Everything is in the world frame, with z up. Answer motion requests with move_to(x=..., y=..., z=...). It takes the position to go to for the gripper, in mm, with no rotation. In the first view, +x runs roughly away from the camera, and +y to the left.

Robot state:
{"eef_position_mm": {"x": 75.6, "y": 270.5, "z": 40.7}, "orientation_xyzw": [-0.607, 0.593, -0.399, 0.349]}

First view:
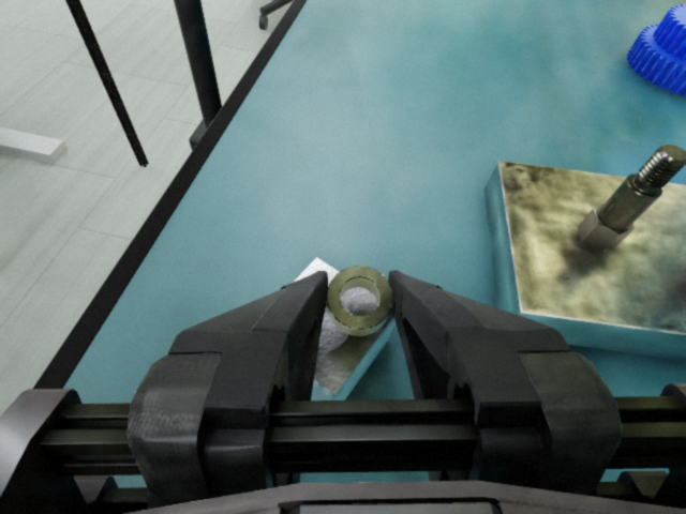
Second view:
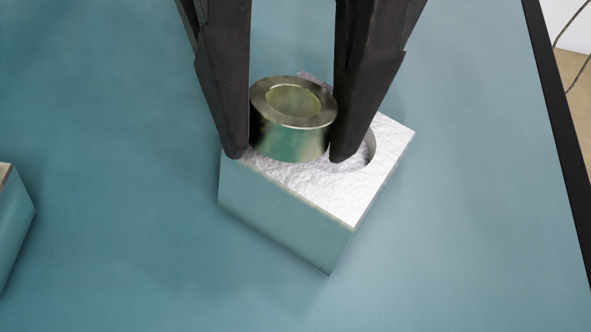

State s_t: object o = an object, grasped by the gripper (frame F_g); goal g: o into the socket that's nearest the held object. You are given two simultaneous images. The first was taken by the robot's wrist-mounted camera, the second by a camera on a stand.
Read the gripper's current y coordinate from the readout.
270.5

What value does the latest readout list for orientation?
[-0.607, 0.593, -0.399, 0.349]
